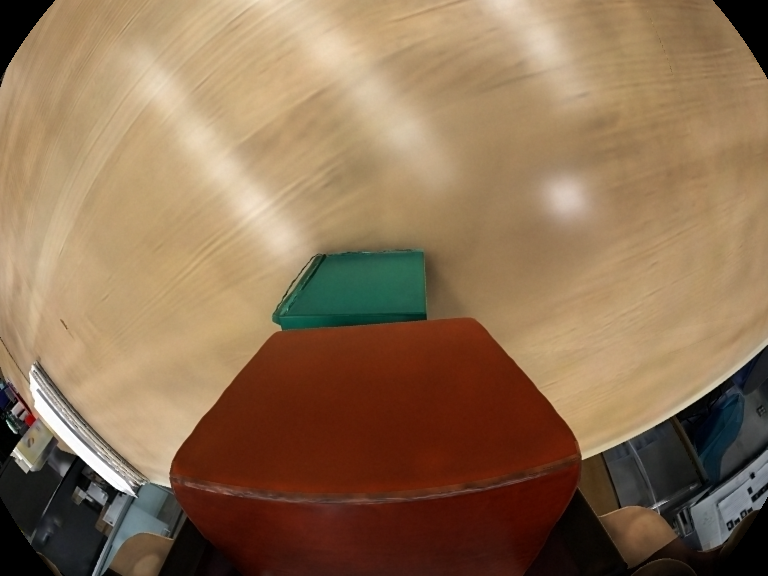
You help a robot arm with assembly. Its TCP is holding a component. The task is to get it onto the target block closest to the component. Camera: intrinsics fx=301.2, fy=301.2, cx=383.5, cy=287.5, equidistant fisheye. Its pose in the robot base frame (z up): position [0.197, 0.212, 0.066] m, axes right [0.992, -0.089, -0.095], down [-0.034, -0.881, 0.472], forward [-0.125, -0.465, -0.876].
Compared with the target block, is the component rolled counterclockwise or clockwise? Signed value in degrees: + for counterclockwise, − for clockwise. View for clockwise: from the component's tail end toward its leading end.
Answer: -1

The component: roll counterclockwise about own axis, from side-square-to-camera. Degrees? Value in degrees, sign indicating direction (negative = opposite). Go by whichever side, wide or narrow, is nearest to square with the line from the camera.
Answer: +3

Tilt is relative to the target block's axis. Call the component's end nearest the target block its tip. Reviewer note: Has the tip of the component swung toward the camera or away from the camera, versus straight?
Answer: The tip has swung 16° away from the camera.

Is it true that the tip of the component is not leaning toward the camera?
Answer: Yes

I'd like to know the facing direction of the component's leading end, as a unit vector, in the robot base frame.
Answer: [-0.14, -0.24, -0.96]

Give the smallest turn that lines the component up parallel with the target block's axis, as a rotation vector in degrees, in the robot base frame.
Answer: [14, -8, 0]

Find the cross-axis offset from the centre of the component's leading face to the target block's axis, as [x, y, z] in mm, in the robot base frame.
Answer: [-9.7, -1.1, 0.0]

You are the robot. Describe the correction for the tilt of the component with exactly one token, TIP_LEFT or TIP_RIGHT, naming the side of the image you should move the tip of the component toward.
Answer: TIP_RIGHT

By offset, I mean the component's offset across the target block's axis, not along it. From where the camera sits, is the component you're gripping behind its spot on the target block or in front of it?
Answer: In front

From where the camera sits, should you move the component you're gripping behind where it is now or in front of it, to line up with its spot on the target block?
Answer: Behind

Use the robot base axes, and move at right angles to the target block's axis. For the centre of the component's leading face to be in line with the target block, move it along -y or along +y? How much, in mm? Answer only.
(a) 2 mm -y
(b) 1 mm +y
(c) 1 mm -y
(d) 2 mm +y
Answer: c
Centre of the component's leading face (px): (380, 406)
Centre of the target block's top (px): (355, 372)
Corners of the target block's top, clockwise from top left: (271, 314), (427, 312), (427, 415), (306, 411)
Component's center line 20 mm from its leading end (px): (381, 458)
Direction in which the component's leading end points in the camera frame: [-0.02, -0.24, 0.97]
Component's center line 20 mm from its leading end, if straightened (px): (371, 470)
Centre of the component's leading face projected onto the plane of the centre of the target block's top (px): (385, 370)
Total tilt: 16°
